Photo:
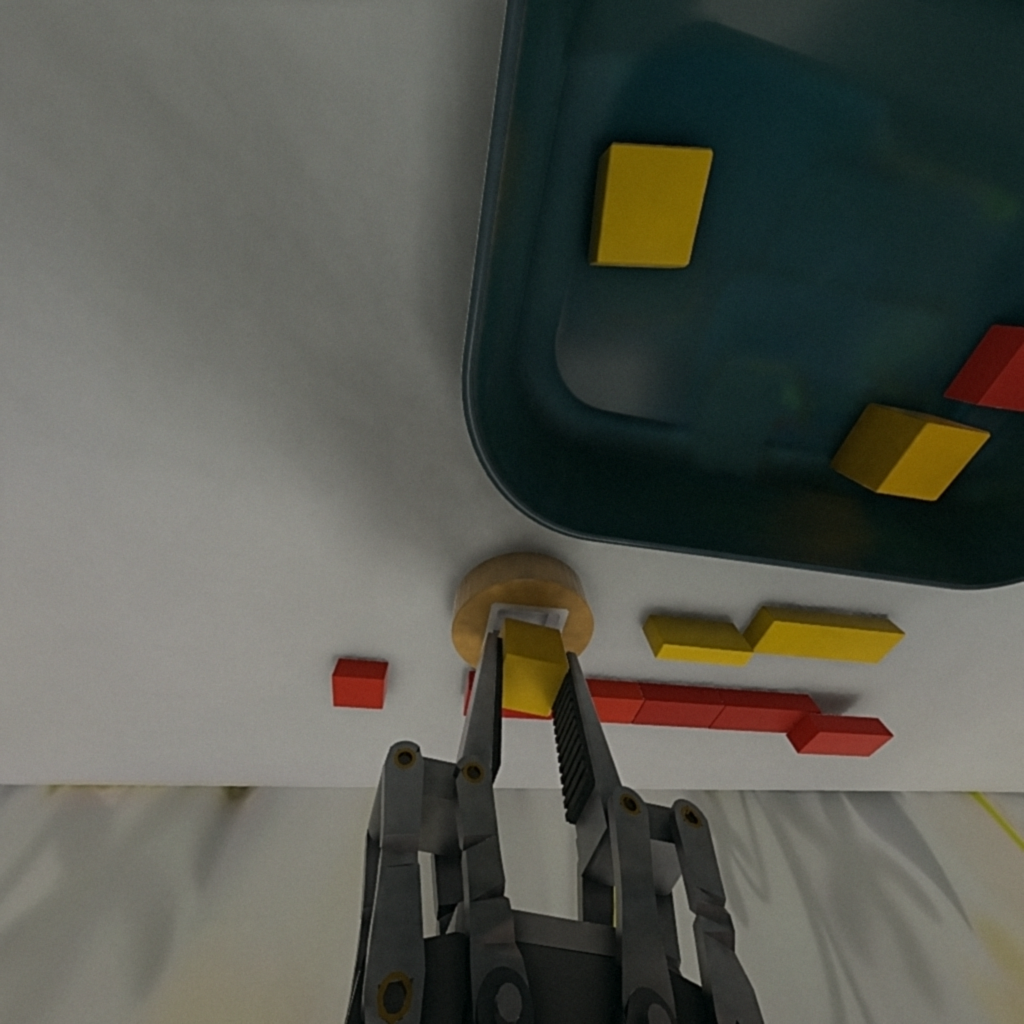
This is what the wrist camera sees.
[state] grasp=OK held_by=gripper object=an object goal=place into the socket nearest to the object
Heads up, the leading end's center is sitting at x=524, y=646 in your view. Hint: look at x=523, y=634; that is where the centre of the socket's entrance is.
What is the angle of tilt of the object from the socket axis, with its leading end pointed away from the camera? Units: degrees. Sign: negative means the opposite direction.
12
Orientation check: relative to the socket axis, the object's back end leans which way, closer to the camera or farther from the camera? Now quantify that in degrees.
12 degrees closer
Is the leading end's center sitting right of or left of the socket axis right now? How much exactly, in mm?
0.2 mm left
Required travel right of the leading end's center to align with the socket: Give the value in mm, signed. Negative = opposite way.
0.2
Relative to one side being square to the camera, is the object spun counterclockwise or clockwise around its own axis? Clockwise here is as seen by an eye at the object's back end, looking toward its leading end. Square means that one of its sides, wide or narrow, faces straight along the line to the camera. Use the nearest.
clockwise
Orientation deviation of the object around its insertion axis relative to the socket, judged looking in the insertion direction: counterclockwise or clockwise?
clockwise
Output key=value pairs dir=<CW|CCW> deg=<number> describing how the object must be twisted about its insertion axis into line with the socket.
dir=CCW deg=6
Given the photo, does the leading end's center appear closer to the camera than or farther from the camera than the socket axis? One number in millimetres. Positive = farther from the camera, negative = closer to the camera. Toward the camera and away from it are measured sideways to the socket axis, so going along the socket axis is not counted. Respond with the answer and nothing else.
2.2
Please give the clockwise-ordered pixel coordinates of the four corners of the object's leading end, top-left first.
x=504, y=615, x=561, y=628, x=542, y=675, x=488, y=664
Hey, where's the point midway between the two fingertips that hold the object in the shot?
x=526, y=663
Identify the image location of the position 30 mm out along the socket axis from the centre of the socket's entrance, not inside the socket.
x=528, y=687
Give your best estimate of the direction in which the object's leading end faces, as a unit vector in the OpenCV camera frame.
[-0.03, -0.33, 0.94]
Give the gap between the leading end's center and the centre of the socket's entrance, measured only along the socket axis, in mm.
6.0
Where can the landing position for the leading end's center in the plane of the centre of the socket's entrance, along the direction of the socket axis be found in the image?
x=523, y=637
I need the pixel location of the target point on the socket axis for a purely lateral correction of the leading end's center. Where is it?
x=524, y=643
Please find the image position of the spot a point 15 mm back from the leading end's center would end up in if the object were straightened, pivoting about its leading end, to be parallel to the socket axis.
x=527, y=672
